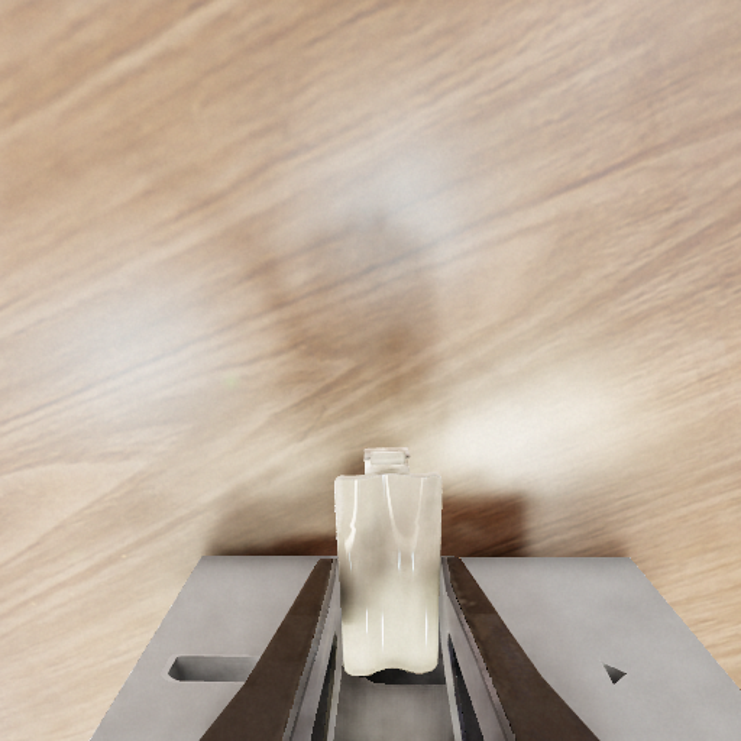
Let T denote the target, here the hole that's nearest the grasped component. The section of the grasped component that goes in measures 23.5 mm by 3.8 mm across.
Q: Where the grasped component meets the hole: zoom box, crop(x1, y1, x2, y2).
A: crop(170, 311, 600, 741)
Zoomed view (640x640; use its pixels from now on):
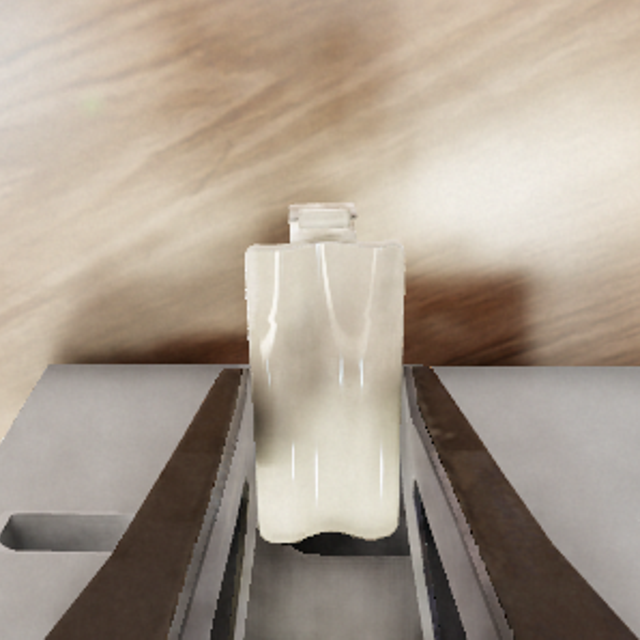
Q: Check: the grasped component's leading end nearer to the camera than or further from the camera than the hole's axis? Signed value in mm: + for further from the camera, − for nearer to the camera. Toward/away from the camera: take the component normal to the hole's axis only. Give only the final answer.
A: -3.3
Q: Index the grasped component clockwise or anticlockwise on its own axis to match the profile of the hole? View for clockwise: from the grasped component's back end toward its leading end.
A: clockwise
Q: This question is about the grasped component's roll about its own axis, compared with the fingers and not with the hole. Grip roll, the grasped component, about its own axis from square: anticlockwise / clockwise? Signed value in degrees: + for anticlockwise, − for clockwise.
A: 3
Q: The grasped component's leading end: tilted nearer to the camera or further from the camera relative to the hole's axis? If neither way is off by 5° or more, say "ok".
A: ok
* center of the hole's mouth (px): (361, 535)
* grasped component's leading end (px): (328, 538)
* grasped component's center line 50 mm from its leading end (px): (325, 281)
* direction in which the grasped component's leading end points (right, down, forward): [0.02, 0.97, 0.26]
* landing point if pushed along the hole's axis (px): (328, 552)
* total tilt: 1°
